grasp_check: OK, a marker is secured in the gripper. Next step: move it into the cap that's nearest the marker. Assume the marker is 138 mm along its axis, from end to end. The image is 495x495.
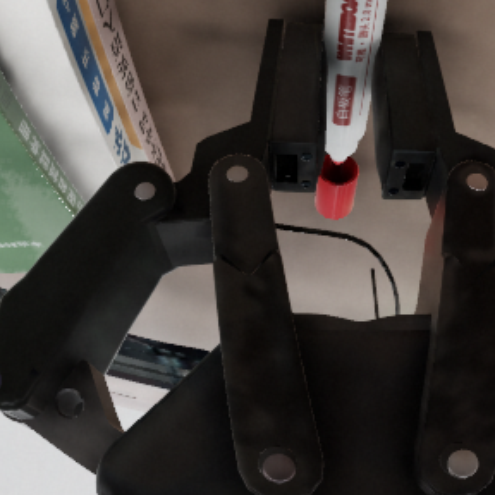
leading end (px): (337, 163)
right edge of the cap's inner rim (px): (355, 170)
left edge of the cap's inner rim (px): (320, 166)
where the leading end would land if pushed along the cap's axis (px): (336, 170)
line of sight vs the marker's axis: 32 degrees
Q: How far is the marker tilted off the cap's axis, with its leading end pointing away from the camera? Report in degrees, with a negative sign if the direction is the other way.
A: +1
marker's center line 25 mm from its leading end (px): (342, 125)
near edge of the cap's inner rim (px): (336, 183)
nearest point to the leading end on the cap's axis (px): (338, 161)
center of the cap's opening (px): (338, 168)
